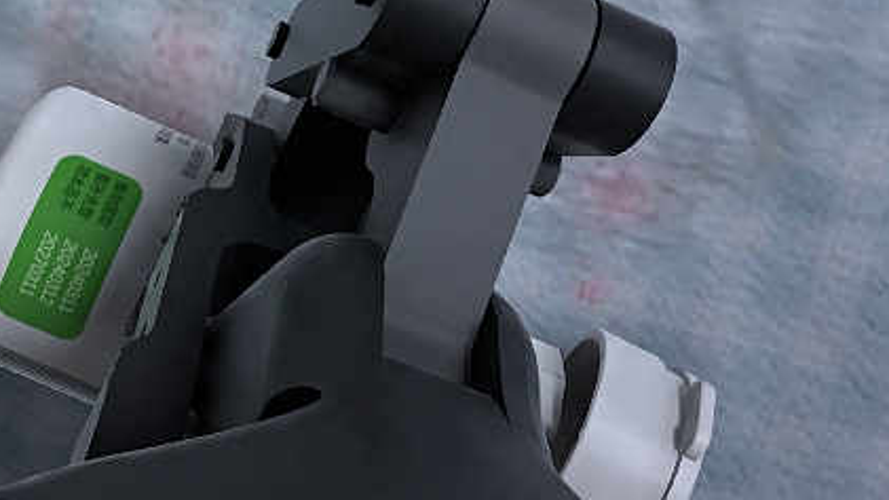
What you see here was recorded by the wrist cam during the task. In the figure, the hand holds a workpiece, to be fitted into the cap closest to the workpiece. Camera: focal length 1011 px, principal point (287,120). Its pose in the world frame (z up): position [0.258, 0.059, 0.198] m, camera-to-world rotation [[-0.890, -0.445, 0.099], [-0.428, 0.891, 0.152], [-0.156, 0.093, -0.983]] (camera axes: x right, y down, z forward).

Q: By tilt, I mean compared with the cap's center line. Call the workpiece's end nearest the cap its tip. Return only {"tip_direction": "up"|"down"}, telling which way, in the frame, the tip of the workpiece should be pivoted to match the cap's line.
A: {"tip_direction": "down"}
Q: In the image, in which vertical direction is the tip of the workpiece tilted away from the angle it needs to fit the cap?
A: Up
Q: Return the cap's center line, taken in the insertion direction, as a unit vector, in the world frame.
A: [-1.00, 0.00, 0.01]
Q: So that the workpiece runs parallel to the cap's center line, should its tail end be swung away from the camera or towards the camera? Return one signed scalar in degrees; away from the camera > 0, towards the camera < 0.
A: 8
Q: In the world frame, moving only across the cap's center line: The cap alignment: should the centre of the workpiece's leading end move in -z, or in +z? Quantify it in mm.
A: 5.3 mm +z
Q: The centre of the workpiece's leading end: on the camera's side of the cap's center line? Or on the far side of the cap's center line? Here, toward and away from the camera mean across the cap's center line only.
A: far side
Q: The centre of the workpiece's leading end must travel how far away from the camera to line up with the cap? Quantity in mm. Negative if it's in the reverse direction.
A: -6.5
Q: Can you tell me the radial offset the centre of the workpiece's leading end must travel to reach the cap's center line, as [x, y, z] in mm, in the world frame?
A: [0.1, -4.8, 5.3]
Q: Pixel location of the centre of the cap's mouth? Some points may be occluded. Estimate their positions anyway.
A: (551,427)
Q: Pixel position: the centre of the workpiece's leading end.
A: (519,429)
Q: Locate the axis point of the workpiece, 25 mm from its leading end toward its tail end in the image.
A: (391,374)
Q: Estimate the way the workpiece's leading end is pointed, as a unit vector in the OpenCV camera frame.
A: [0.91, 0.40, 0.04]
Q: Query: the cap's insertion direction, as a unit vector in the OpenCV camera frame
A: [0.89, 0.45, -0.11]
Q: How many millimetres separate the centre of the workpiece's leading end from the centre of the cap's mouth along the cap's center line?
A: 3.4 mm
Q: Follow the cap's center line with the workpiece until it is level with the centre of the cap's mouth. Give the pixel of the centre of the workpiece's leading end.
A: (536,438)
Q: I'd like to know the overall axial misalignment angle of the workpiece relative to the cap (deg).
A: 9
